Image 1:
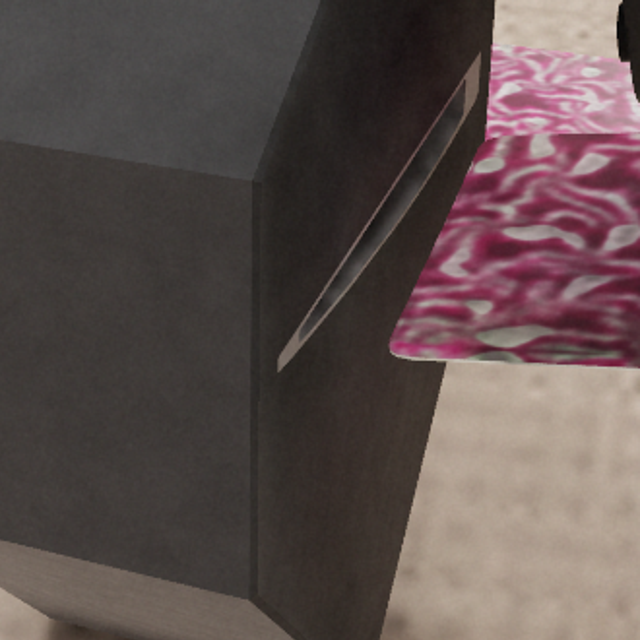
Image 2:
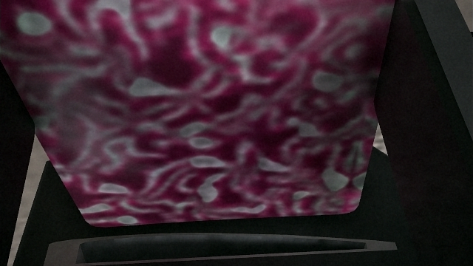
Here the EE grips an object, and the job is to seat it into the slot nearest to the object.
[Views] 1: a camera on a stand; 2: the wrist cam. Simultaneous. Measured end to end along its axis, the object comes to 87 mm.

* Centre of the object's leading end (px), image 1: (436, 239)
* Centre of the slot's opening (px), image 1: (389, 216)
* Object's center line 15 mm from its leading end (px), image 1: (563, 242)
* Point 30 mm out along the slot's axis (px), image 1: (639, 257)
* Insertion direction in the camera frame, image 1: [-0.90, -0.20, 0.39]
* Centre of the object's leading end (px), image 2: (222, 219)
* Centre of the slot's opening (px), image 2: (224, 244)
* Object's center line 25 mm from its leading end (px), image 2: (212, 149)
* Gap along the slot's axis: 6.0 mm
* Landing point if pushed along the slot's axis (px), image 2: (222, 235)
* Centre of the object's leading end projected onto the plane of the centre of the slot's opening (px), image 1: (389, 231)
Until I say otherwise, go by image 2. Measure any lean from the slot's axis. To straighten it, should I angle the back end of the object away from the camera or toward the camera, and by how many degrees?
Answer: Away from the camera, 6 degrees
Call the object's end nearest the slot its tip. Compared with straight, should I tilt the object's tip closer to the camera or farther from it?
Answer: Closer to the camera.
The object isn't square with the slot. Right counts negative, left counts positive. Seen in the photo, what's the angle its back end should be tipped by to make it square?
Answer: -5°
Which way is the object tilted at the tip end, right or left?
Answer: Right
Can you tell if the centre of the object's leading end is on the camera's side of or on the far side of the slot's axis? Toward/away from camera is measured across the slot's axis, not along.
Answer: Far side
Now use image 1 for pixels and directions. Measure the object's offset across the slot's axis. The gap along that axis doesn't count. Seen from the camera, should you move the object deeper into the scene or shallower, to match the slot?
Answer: Shallower
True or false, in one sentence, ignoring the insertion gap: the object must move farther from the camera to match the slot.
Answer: False, it must not move farther from the camera.
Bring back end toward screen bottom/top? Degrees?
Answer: Toward screen bottom, 8°
